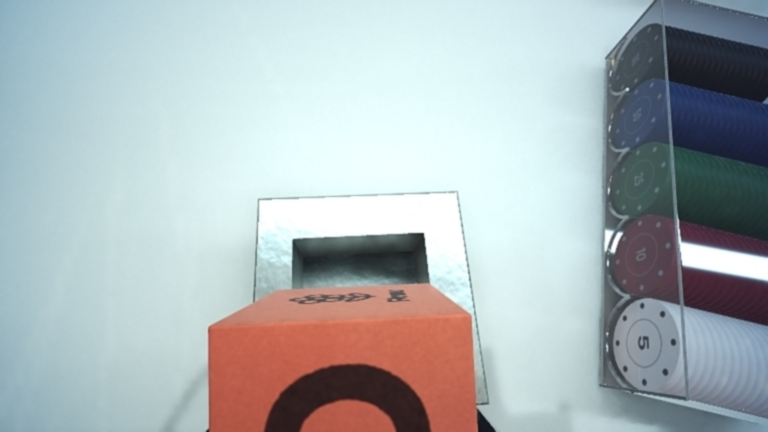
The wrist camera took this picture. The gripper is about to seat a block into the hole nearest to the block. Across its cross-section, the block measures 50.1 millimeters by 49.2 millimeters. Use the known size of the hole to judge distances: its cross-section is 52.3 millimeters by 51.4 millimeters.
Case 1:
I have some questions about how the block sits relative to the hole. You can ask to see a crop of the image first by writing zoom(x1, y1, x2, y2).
zoom(220, 62, 590, 432)
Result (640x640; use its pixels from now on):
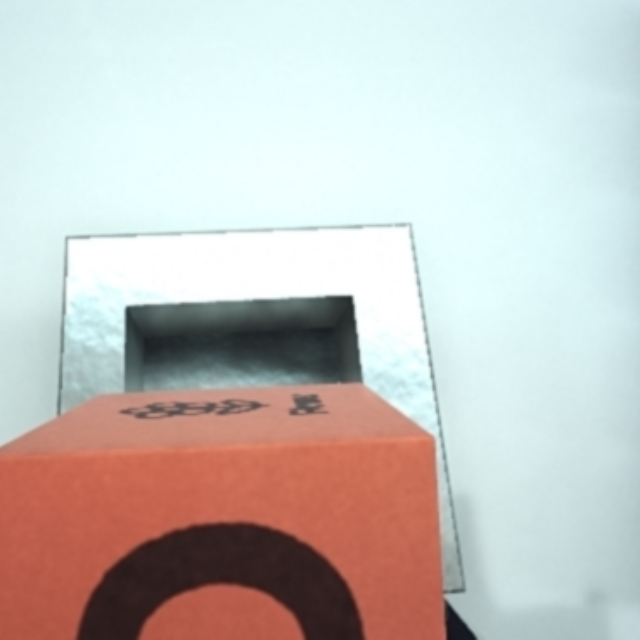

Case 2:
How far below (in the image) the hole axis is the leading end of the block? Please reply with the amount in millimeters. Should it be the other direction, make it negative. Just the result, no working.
+21.0

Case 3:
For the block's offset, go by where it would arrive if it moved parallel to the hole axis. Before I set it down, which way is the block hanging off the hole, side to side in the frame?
Left

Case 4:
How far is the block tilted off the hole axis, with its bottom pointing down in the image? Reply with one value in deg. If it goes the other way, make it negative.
-16

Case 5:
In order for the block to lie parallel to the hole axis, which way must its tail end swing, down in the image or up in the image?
Up
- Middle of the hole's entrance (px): (246, 413)
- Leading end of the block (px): (236, 520)
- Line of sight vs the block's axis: 18 degrees

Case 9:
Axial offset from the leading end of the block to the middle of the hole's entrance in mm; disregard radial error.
Hard to tell from nearly end-on: about 7 to 23 mm. A look from the side would help.
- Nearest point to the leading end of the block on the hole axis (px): (247, 406)
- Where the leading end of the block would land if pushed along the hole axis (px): (236, 518)
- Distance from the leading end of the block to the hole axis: 21.1 mm
